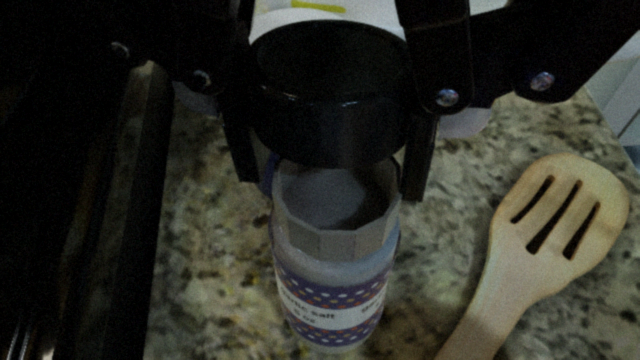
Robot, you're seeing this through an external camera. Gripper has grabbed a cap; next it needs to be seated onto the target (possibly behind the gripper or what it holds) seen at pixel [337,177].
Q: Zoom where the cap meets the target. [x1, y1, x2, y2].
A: [190, 10, 480, 300]
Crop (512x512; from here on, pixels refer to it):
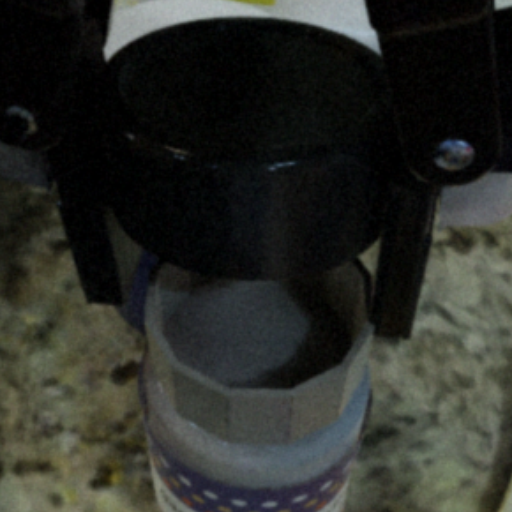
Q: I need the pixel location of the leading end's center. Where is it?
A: (252, 196)
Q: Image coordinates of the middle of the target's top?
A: (260, 296)
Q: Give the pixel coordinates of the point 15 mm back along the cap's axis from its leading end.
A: (251, 113)
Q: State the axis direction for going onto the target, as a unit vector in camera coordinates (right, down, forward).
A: [0.01, 0.58, 0.82]
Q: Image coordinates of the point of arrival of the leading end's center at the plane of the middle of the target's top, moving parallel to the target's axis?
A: (250, 250)
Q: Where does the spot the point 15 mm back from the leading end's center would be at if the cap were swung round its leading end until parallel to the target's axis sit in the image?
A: (253, 127)
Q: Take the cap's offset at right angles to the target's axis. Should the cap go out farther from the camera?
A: No
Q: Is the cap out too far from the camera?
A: Yes
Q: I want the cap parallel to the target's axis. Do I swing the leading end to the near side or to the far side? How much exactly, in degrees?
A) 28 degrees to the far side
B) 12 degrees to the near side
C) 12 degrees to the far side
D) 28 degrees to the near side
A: C
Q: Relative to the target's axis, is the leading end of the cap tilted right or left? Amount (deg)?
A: Right, 1 degree
